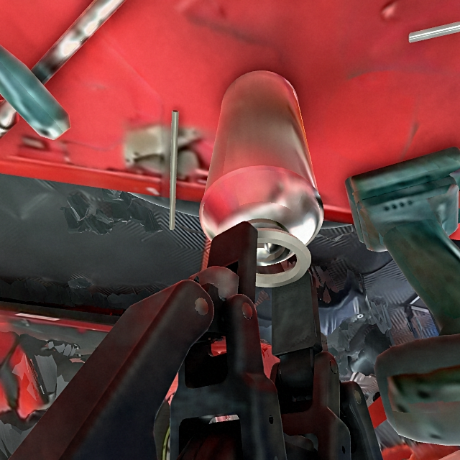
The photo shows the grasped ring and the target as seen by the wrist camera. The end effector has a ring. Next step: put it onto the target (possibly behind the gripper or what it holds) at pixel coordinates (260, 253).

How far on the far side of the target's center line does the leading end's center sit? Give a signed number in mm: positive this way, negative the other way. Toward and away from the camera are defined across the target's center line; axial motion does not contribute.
-2.2

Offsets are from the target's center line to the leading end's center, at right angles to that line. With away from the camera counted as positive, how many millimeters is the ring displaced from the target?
-2.2 mm

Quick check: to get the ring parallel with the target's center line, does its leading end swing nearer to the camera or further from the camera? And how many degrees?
further, 6°

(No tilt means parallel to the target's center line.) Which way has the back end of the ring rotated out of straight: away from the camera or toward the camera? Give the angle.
Away from the camera, 6°

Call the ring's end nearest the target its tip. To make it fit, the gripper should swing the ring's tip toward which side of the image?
Left
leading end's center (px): (265, 255)
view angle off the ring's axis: 53°
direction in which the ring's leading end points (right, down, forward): [0.10, -0.75, 0.65]
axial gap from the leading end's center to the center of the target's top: 2.9 mm
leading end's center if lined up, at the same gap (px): (260, 258)
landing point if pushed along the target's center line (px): (265, 250)
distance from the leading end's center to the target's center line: 3.1 mm
